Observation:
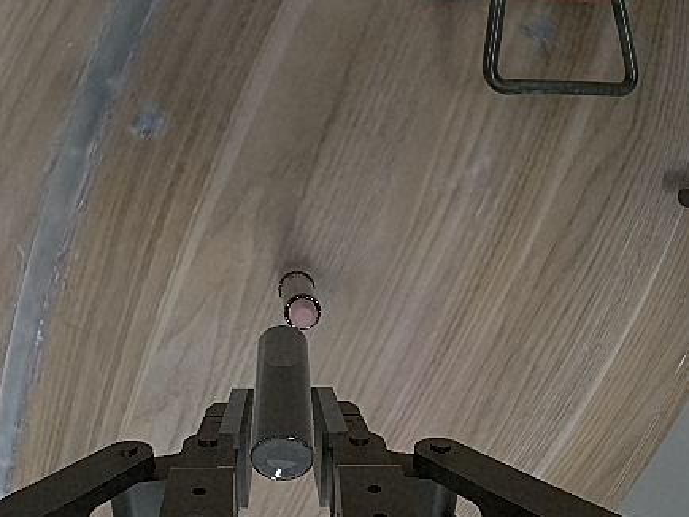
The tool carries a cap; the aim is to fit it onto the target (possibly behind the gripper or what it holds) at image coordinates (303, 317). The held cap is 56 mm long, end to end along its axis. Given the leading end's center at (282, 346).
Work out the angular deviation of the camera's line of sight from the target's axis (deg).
18°
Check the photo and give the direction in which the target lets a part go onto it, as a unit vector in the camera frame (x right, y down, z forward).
[-0.03, -0.30, 0.96]
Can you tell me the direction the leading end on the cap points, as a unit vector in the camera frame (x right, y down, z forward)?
[0.01, -0.51, 0.86]
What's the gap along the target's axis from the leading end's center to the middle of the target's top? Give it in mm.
25.2 mm
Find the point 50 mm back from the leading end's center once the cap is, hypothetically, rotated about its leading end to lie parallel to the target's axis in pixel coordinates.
(289, 411)
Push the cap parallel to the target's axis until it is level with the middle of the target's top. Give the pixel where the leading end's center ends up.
(280, 325)
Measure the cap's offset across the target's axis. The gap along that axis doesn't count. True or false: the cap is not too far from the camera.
False
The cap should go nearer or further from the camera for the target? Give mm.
Nearer, 1.8 mm.
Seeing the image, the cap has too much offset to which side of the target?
The left
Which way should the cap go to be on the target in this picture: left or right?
right
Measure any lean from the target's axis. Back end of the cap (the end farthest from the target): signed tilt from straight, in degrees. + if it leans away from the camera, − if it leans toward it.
13°
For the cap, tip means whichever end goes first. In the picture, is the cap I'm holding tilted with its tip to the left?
No
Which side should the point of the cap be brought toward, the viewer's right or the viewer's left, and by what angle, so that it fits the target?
The viewer's left, 4°
